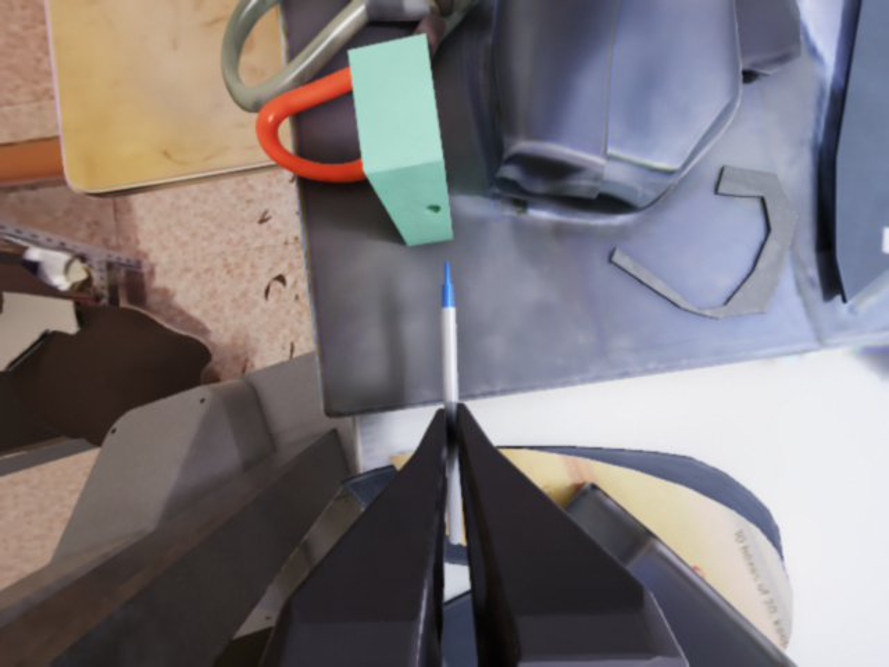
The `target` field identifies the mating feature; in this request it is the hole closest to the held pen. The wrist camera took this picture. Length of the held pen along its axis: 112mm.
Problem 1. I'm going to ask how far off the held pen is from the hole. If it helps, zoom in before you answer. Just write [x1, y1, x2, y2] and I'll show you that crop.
[330, 150, 530, 350]
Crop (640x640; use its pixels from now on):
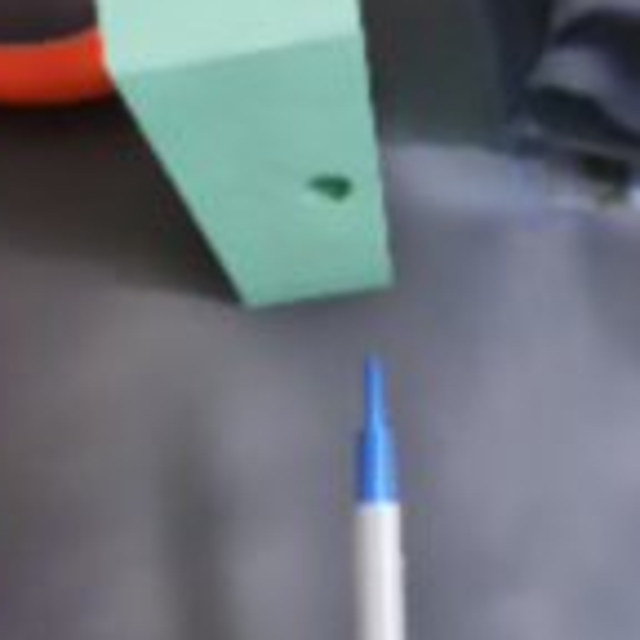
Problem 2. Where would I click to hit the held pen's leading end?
(371, 357)
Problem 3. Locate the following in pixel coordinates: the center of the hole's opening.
(323, 190)
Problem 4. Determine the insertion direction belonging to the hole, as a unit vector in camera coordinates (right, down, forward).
[-0.14, -0.99, 0.04]
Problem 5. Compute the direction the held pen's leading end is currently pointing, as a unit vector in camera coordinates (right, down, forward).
[-0.03, -1.00, -0.04]
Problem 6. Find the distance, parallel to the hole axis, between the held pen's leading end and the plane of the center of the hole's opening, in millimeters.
21.5 mm
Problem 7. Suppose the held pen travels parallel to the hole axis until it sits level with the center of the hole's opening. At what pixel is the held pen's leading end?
(347, 186)
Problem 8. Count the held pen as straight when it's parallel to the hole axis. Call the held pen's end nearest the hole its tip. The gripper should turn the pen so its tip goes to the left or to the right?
So the tip goes to the left.
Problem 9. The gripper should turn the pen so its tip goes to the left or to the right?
So the tip goes to the left.
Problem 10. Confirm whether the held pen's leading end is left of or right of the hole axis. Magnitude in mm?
right, 3.0 mm
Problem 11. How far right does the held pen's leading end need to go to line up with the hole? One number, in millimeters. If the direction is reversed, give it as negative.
-3.0
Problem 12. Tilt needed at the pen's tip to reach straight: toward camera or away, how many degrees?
Away, 4°
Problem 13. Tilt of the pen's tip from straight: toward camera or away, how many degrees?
Toward, 4°
